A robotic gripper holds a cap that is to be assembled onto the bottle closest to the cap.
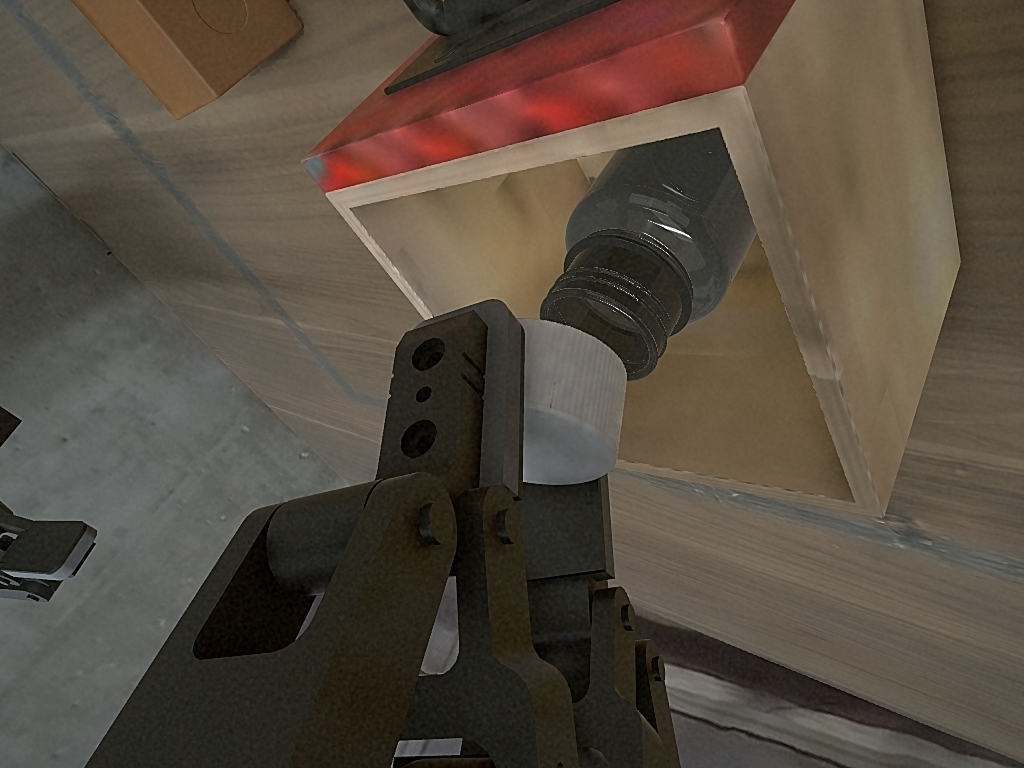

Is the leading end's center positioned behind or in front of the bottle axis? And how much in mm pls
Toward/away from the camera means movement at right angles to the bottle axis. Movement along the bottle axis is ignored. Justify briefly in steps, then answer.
Leading end at (538, 369), bottle at (594, 340)
Gap along the axis ≈ 25.5 mm
Pushed straight on, it lands at (592, 285)
Its miss has a component of 45.0 px toward the viewer
Scale that way ≈ 2.41 px/mm
Offset = 45.0 / 2.41 = 18.7 mm
Final answer: in front, 18.7 mm
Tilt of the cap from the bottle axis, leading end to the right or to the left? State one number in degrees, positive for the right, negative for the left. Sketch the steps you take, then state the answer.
Leading end at (538, 369)
10 mm back along its center line: (530, 411)
If it were straight, that would be at (515, 405)
The difference has a component of 16.1 px to the right
At about 4.95 px/mm, that's 16.1 / 4.95 = 3.3 mm
Its rear end leans asin(3.3 / 10) = 19° that way, so its leading end points to the left
Final answer: -19
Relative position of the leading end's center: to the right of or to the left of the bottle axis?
left
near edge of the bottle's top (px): (617, 307)
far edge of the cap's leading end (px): (519, 405)
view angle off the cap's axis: 60°
